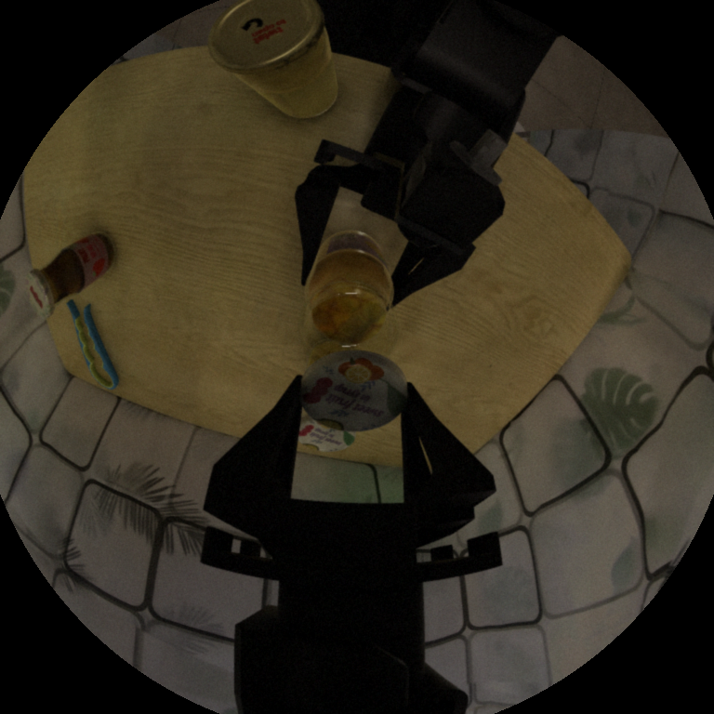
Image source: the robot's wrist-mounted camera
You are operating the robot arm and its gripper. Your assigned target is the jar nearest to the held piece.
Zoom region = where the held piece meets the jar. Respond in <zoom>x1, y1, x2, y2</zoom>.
<zoom>220, 260, 470, 510</zoom>
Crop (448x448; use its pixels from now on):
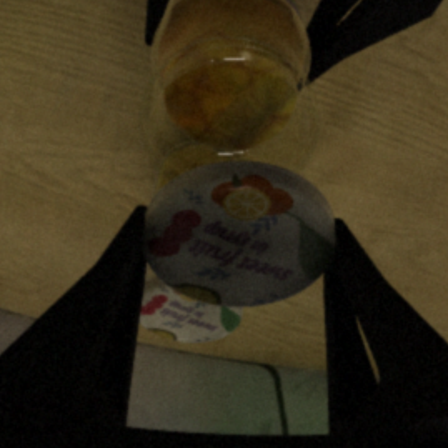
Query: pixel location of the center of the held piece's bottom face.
(239, 234)
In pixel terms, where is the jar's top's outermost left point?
(139, 137)
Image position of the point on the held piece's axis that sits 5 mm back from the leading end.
(239, 246)
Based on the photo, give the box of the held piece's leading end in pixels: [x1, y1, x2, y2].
[143, 159, 334, 290]
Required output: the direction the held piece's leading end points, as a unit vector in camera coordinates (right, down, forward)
[-0.01, -0.64, 0.77]
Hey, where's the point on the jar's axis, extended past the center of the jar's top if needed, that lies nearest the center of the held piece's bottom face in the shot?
(228, 166)
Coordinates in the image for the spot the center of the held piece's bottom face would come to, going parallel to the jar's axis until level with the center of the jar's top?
(238, 203)
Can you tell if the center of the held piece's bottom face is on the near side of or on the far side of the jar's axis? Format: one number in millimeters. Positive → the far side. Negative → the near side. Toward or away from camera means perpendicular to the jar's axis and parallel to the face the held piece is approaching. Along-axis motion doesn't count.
+26.9
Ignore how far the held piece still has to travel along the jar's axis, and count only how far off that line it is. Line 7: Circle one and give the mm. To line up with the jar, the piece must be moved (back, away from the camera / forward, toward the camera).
Forward, toward the camera, 26.9 mm
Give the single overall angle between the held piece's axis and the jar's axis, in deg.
1°
